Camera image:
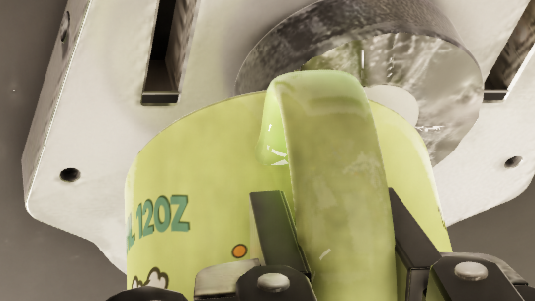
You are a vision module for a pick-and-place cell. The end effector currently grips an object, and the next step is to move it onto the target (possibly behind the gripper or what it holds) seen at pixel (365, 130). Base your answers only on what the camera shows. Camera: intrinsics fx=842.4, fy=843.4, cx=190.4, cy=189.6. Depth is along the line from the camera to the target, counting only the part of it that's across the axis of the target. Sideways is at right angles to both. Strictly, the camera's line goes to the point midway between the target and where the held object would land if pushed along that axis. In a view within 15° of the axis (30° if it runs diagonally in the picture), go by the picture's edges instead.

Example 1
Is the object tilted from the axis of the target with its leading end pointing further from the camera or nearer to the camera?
nearer
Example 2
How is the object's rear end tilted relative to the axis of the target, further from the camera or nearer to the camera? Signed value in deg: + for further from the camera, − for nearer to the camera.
+2
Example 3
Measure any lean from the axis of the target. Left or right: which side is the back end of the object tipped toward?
Left
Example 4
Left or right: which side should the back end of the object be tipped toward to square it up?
Right
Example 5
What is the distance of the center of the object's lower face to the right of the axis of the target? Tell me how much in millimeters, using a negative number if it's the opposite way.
-30
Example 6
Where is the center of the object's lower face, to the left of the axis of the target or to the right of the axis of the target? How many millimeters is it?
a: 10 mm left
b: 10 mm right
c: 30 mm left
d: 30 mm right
c
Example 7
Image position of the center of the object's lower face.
[275, 186]
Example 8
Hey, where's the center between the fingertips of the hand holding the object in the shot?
[319, 235]
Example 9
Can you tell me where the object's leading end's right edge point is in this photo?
[427, 149]
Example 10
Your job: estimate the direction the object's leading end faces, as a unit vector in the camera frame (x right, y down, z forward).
[-0.05, -0.82, 0.57]
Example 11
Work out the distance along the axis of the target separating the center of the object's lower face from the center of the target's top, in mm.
11 mm
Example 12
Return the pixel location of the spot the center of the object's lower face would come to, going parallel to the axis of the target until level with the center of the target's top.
[265, 157]
